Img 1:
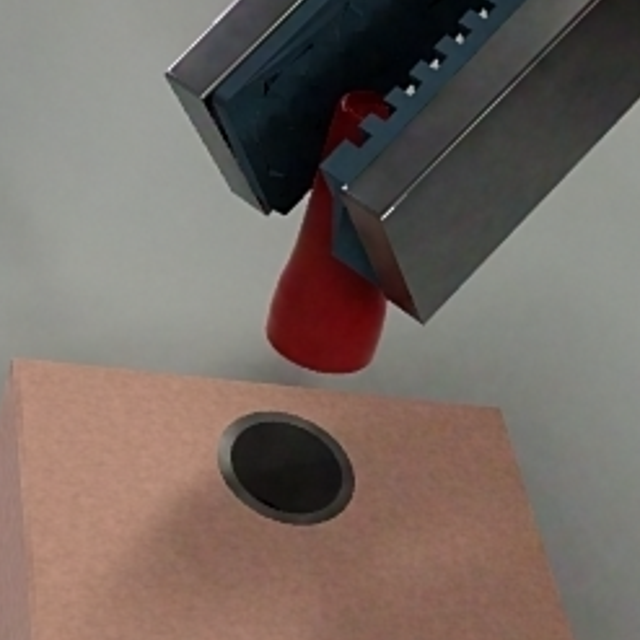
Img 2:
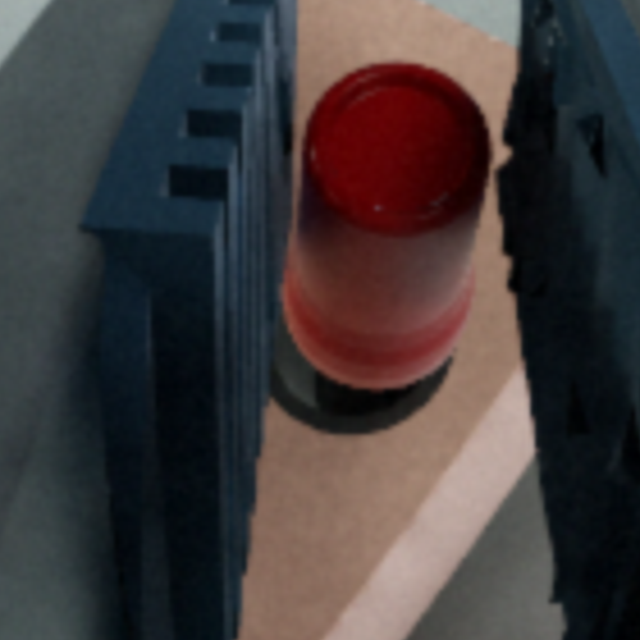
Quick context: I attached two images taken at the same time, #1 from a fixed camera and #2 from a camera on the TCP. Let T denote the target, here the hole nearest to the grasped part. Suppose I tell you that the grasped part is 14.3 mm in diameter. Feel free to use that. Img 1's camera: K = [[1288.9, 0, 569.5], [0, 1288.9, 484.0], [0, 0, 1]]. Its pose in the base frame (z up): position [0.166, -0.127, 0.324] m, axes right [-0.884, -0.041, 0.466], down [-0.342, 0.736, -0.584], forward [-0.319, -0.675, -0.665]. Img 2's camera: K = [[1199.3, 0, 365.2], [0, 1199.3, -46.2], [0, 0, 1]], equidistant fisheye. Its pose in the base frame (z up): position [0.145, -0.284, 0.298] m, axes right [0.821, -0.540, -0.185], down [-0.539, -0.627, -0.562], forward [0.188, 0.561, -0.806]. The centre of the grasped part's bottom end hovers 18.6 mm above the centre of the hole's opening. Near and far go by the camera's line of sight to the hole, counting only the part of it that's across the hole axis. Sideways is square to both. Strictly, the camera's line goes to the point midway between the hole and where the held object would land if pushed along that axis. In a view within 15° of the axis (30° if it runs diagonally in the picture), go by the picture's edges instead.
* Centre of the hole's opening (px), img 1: [287, 466]
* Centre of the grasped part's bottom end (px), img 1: [320, 341]
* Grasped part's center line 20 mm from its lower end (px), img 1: [357, 205]
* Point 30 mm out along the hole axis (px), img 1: [367, 318]
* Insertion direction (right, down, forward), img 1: [-0.47, 0.58, 0.66]
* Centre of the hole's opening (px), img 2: [353, 335]
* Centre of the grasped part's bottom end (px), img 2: [376, 301]
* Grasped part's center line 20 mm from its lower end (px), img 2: [388, 217]
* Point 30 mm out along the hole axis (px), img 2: [271, 216]
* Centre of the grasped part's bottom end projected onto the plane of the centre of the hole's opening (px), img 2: [412, 363]
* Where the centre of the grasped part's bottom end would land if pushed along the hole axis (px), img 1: [274, 430]
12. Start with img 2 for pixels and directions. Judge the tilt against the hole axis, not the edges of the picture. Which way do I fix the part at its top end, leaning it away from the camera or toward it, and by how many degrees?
Away from the camera, 9°
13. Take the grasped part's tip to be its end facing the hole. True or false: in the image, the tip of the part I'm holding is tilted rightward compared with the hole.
False
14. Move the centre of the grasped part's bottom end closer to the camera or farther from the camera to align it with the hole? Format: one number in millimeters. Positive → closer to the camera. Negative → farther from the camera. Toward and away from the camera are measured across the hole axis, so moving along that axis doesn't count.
-5
